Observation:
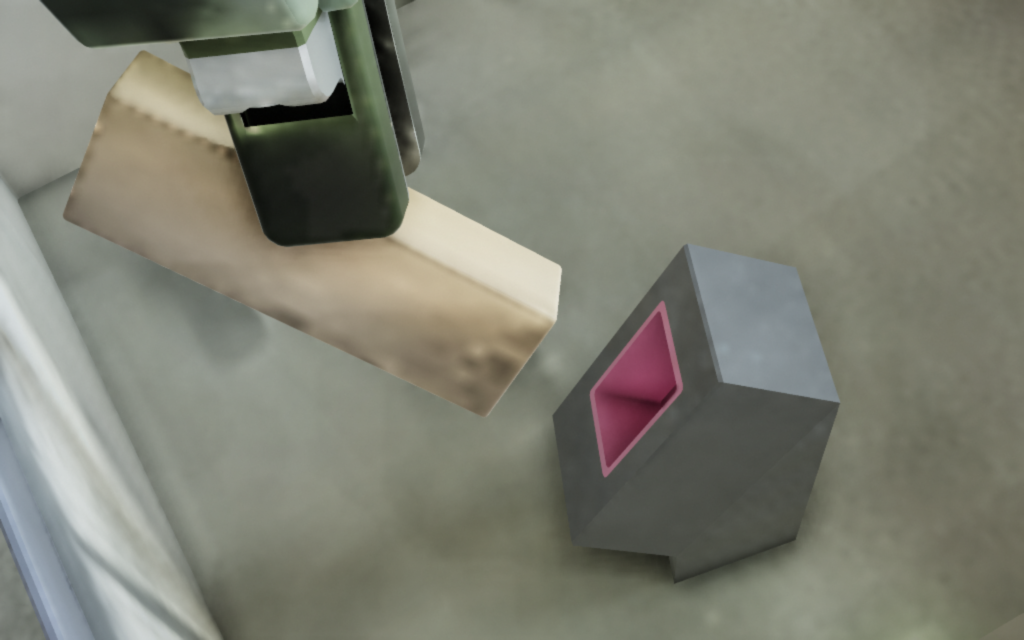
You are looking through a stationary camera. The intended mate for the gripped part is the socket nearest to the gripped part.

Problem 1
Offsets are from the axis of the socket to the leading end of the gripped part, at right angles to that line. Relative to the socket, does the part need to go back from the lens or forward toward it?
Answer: Back from the lens, 4 mm.
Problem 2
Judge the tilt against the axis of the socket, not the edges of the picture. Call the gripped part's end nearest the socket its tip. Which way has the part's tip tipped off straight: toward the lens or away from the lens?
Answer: Toward the lens, by 8°.
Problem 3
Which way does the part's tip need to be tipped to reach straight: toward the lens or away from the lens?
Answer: Away from the lens, by 8°.
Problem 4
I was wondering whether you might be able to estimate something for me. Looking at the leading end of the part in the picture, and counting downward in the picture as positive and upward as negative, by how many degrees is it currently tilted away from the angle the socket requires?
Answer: +15°
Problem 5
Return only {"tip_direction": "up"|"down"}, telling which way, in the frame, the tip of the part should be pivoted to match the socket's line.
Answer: {"tip_direction": "up"}
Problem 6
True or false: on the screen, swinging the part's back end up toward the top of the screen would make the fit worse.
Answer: True
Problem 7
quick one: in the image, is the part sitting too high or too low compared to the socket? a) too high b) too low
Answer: a
